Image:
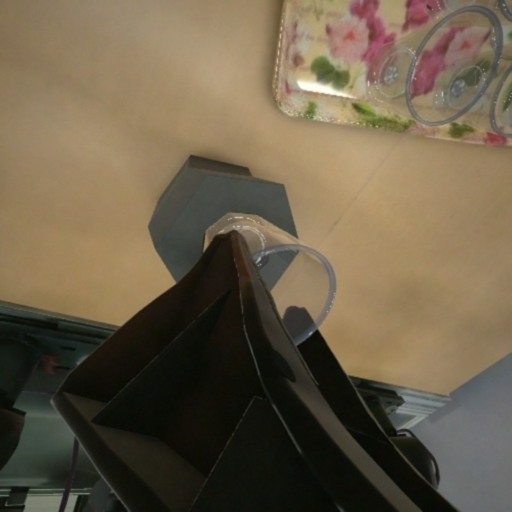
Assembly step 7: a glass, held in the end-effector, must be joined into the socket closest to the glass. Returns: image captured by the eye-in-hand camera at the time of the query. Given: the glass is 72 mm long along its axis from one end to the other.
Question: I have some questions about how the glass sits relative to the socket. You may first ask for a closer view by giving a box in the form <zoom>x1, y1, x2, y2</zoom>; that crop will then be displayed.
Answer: <zoom>140, 170, 360, 390</zoom>
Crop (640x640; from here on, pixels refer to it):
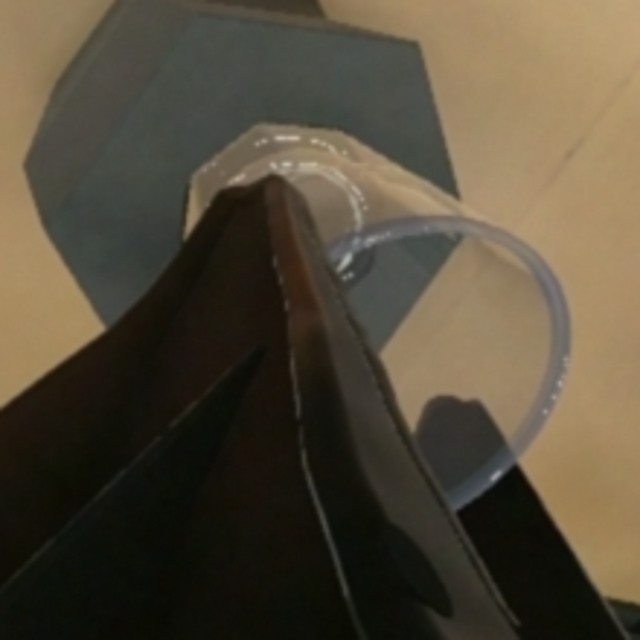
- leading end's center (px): (281, 215)
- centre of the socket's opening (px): (287, 230)
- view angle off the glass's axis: 29 degrees
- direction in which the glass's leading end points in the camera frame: [-0.33, -0.45, 0.83]
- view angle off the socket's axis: 31 degrees
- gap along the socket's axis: 7.2 mm
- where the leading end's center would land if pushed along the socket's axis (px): (270, 206)
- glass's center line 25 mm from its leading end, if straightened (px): (325, 253)

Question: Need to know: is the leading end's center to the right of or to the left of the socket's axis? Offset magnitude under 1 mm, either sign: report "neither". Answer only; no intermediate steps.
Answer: left

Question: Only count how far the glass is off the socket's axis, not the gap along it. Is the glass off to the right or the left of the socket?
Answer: It's off to the left.

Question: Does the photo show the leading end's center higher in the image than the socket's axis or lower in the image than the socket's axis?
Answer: higher

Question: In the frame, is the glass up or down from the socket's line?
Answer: It's up from the line in the frame.

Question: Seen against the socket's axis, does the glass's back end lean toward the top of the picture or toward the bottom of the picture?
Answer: down

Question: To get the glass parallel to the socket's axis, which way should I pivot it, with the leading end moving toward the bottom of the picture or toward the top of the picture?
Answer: down

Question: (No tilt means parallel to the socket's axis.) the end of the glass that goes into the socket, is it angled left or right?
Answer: right
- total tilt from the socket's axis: 8 degrees
